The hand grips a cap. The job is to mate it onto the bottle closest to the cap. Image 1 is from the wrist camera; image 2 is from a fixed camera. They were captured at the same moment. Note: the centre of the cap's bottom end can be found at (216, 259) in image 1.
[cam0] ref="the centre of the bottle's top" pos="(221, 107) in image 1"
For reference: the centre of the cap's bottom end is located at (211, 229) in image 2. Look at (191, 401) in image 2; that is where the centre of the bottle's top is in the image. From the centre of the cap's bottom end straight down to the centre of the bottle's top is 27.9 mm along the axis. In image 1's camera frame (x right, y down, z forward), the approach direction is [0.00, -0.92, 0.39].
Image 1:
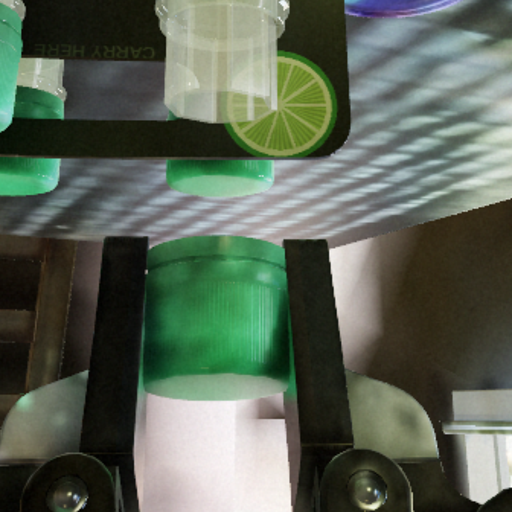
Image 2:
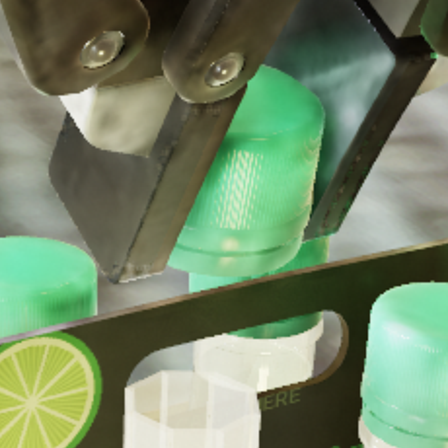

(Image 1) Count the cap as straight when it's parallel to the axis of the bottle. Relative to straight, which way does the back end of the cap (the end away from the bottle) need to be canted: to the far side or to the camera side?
Far side

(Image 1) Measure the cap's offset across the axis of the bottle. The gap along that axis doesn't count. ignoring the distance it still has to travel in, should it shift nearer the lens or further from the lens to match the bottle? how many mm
further from the lens, 2.0 mm

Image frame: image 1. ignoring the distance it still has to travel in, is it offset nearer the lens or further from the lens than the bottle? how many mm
nearer the lens, 2.0 mm

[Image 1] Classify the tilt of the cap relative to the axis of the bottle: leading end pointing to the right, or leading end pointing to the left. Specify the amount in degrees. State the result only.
0.6° left

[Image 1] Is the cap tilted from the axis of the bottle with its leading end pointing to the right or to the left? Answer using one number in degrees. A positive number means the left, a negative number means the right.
0.6
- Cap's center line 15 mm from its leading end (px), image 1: (216, 350)
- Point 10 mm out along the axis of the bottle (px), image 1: (220, 159)
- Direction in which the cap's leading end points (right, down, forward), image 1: [-0.01, -0.84, 0.54]
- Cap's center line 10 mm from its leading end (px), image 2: (220, 166)
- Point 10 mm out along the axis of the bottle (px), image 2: (194, 340)
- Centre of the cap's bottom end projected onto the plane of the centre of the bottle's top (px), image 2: (202, 405)
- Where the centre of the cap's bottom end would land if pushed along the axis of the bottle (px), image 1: (218, 103)
